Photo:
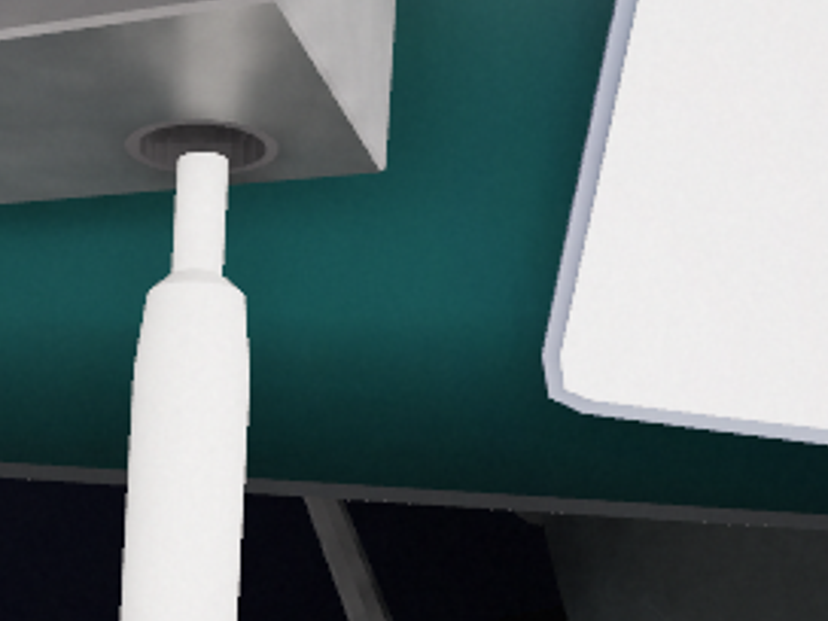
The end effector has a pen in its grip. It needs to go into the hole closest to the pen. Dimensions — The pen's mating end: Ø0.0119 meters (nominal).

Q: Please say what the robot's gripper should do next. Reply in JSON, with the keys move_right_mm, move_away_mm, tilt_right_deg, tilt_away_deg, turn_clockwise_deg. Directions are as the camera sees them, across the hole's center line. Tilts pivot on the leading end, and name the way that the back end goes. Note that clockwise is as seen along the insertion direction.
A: {"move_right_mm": -0.2, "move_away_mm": 2.1, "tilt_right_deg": 0, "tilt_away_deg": 1, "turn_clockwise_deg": 0}

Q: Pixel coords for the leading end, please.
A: (203, 161)

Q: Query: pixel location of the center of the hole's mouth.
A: (201, 148)

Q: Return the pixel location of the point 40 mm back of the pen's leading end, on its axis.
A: (181, 544)

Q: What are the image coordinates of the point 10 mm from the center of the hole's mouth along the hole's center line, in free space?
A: (195, 242)

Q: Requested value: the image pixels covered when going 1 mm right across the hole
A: 9.5

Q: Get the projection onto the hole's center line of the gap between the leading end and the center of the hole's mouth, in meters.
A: 0.0021 m

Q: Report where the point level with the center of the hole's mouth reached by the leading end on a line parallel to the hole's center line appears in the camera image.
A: (204, 141)

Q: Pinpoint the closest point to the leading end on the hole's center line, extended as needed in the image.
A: (200, 168)
